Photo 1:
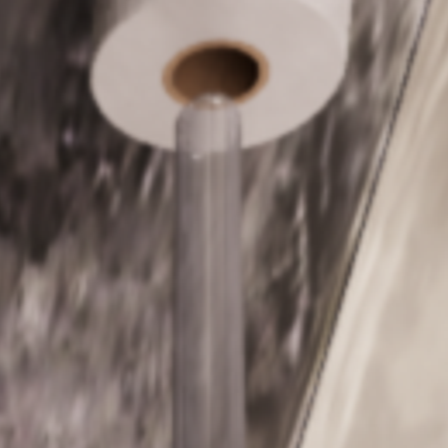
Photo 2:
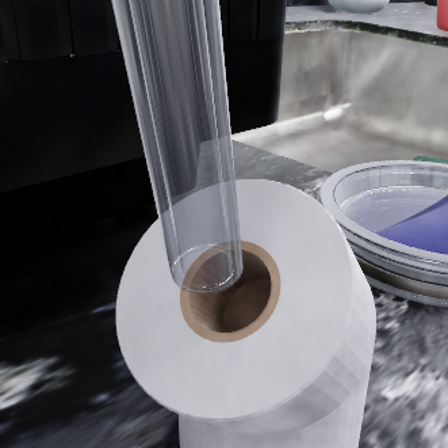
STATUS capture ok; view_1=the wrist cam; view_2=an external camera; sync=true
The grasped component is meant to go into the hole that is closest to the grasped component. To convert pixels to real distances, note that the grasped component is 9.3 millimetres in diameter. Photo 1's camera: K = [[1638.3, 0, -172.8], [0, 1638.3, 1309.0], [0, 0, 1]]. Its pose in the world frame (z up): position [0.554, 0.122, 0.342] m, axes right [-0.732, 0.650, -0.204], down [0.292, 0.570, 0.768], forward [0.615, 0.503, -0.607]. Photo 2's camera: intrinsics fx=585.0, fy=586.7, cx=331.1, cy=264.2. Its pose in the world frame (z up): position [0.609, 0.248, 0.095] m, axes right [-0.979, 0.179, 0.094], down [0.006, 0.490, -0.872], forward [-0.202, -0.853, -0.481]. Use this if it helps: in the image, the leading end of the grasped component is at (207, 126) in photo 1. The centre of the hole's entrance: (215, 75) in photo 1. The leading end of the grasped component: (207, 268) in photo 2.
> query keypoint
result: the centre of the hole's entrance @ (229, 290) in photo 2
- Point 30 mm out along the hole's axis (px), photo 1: (196, 293)
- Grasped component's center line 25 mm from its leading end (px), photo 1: (207, 242)
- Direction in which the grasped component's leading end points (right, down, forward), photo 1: [0.09, -0.92, 0.39]
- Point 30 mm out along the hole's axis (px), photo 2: (110, 190)
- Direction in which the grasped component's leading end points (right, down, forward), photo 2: [-0.04, 0.70, 0.71]
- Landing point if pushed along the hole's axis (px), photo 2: (227, 285)
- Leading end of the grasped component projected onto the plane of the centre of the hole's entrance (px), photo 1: (212, 73)

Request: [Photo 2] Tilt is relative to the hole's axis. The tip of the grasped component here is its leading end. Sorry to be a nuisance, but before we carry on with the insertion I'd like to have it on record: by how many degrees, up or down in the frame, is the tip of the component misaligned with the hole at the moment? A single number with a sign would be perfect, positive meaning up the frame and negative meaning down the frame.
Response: -23°

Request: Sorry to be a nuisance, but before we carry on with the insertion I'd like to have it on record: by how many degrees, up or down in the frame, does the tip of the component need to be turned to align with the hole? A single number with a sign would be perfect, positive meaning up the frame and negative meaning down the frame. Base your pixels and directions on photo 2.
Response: +23°

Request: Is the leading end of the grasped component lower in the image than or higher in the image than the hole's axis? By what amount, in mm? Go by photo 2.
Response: 0.6 mm higher

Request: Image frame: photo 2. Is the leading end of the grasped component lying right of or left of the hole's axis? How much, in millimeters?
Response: 0.3 mm left

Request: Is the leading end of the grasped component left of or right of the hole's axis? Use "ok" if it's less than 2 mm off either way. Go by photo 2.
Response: ok
